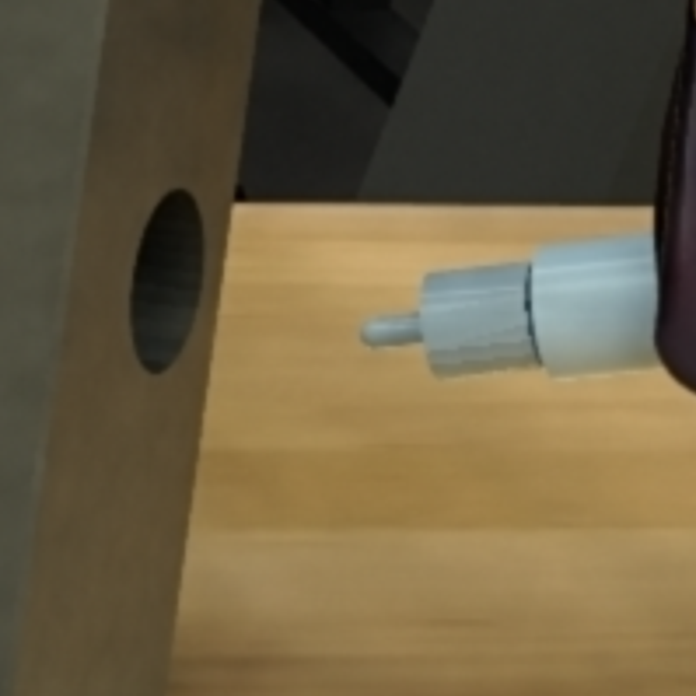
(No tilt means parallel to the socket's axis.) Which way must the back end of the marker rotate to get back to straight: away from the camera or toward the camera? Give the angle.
Toward the camera, 4°
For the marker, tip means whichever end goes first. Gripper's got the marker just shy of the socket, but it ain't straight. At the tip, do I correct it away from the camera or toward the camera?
Away
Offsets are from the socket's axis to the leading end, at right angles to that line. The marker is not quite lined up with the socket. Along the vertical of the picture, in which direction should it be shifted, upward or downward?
Upward
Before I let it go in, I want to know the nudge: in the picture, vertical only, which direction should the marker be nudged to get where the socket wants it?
Up
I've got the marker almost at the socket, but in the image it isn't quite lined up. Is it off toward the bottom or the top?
bottom
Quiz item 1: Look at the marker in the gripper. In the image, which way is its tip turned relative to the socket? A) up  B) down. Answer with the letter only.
B
